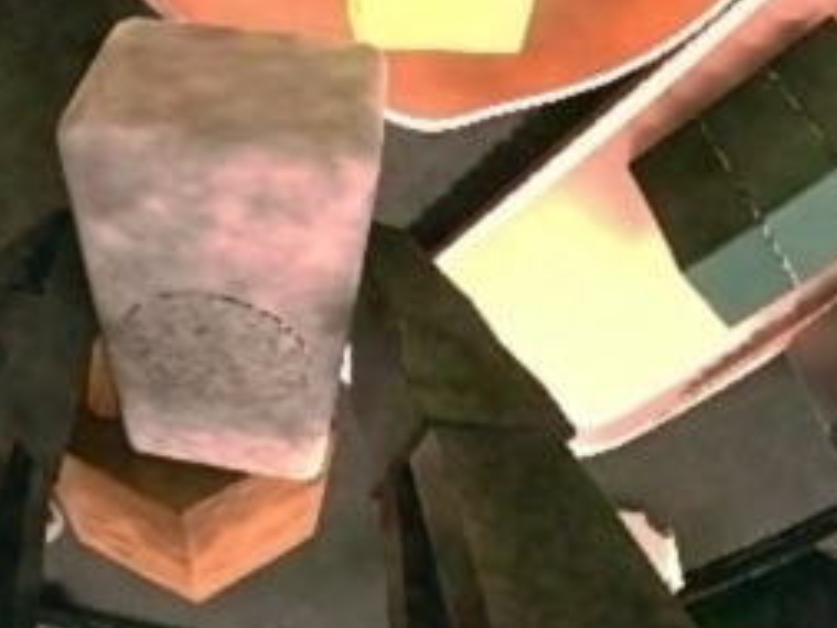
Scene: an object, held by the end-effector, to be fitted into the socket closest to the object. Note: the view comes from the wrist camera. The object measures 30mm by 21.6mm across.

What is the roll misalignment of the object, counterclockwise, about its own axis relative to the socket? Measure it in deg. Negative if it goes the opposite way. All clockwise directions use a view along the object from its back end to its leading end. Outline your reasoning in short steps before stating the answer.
Across its leading end, its midline runs from (144, 397) to (325, 428)
Matched to the socket, that would run from (141, 415) to (325, 409)
So it's rolled about 13° clockwise
Final answer: -13

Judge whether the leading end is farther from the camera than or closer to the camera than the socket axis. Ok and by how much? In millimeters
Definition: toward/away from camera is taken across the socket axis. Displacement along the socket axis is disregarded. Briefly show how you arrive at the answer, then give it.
Leading end at (233, 413), socket at (182, 358)
Gap along the axis ≈ 1.0 mm
Pushed straight in, it lands at (233, 416)
Its miss has a component of 61.3 px closer to the camera
Scale that way ≈ 5.17 px/mm
Offset = 61.3 / 5.17 = 11.9 mm
Final answer: Closer, 11.9 mm

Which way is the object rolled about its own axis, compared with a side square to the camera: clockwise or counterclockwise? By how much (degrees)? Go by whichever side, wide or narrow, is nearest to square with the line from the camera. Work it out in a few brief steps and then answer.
Across its leading end, its midline runs from (144, 397) to (325, 428)
Square to the camera, that would run from (141, 413) to (325, 411)
So it's rolled about 12° clockwise
Final answer: Clockwise, 12 degrees
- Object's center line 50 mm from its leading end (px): (231, 180)
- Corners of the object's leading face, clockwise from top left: (160, 346), (333, 374), (315, 487), (127, 453)
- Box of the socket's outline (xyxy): [87, 302, 278, 418]
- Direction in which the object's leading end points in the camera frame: [0.01, 0.61, 0.79]
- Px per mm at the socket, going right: 6.0
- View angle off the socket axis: 34 degrees
